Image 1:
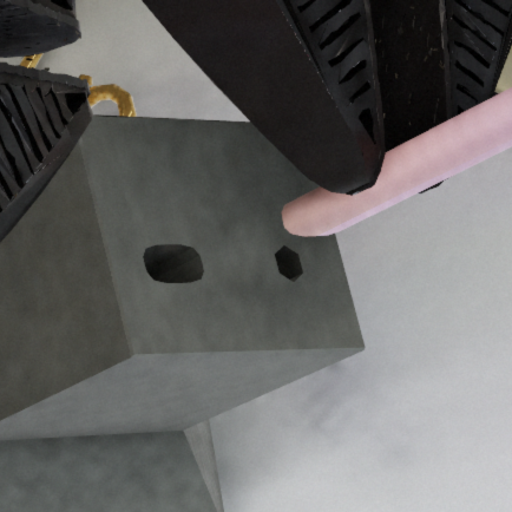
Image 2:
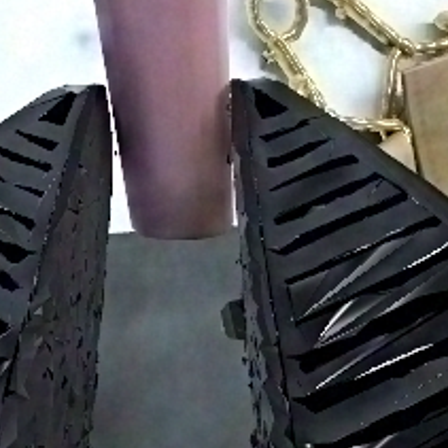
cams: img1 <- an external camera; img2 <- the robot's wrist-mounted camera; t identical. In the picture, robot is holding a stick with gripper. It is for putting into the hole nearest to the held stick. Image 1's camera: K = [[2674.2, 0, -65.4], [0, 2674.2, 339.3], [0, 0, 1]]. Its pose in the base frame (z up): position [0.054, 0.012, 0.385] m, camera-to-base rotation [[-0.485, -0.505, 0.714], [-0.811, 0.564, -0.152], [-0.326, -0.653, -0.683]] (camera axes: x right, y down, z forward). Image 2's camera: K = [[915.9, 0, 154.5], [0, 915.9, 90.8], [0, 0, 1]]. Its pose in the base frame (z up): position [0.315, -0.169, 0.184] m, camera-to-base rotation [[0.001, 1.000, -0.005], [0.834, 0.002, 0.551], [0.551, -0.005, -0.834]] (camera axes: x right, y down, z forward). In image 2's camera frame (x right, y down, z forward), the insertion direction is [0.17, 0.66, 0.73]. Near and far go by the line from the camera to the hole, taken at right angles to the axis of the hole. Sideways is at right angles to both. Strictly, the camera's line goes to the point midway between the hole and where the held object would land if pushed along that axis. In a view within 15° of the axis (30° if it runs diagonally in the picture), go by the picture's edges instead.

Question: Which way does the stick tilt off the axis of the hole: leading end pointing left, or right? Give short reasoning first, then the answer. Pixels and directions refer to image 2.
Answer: Leading end at (182, 226)
30 mm back along its center line: (165, 42)
If it were straight, that would be at (136, 50)
The difference has a component of 29.6 px right
At about 10.64 px/mm, that's 29.6 / 10.64 = 2.8 mm
Its rear end leans asin(2.8 / 30) = 5° that way, so its leading end points left
Answer: left
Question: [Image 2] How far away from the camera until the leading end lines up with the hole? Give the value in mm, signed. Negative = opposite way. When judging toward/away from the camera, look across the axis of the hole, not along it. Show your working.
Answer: Image 2: leading end at (182, 226), hole at (267, 317)
Image 1: leading end at (304, 221), hole at (173, 263)
Let g be the gap along the axis, d the offset away from image 2's camera, and s the offset to the right in image 2
s ≈ -7.9 mm
In image 2 it looks 11.6 mm out along the axis: 0.47 g + 0.88 d + 0.06 s = 11.6
In image 1 it looks 20.8 mm out along the axis: 0.74 g - 0.11 d - 0.67 s = 20.8
Solving: g = 21.3 mm, d = 2.3 mm
Answer: -2.3
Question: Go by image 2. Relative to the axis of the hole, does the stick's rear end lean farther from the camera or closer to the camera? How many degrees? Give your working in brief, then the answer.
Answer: Leading end at (182, 226)
30 mm back along its center line: (165, 42)
If it were straight, that would be at (136, 50)
The difference has a component of 3.2 px farther from the camera
At about 7.45 px/mm, that's 3.2 / 7.45 = 0.4 mm
Its rear end leans asin(0.4 / 30) = 1° that way, so its leading end points closer to the camera
Answer: 1° farther
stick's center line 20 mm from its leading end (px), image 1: (390, 178)
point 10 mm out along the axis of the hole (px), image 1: (215, 242)
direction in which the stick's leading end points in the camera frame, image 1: [-0.52, 0.29, 0.80]
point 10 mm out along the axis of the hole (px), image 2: (261, 279)
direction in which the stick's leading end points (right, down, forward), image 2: [0.08, 0.69, 0.72]
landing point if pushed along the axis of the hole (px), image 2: (206, 314)
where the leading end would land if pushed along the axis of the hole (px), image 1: (212, 268)
